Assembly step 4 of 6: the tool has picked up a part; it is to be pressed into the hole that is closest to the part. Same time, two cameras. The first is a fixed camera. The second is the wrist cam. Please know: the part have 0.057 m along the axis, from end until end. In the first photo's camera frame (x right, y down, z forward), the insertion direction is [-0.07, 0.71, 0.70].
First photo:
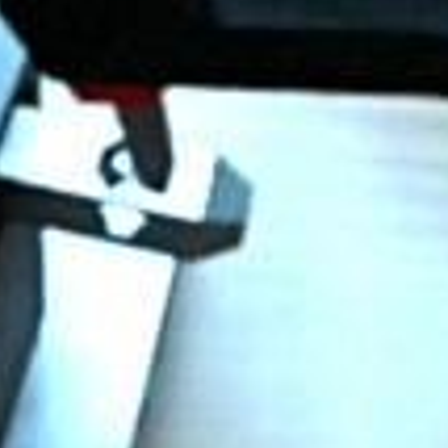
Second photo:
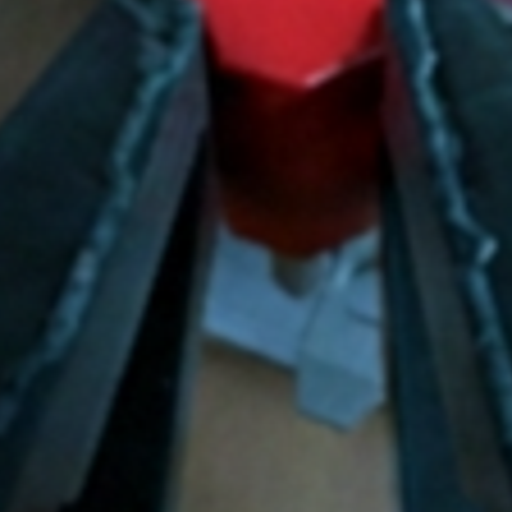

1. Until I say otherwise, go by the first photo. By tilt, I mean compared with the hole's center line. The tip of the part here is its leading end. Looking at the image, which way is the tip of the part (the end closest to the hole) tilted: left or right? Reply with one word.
right
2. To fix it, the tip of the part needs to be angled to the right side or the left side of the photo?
It needs to be angled to the left side.
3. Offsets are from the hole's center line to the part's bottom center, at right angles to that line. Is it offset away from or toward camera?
Toward
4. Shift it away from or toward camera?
Away
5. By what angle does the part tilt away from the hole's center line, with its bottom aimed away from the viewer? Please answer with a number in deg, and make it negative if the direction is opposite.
2
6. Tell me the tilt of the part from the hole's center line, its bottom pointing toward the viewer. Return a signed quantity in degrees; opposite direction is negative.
-2
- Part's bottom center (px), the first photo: [159, 189]
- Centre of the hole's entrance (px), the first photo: [130, 166]
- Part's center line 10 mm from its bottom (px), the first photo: [148, 143]
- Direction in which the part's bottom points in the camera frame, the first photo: [0.12, 0.69, 0.72]
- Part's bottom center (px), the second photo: [297, 290]
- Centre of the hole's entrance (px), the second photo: [379, 286]
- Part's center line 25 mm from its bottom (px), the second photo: [298, 189]
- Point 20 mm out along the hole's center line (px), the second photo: [389, 249]
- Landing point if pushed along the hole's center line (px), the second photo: [298, 302]
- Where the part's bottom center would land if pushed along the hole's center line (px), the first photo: [156, 224]
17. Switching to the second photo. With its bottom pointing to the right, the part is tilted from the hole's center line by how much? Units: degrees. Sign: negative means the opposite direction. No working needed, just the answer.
-1
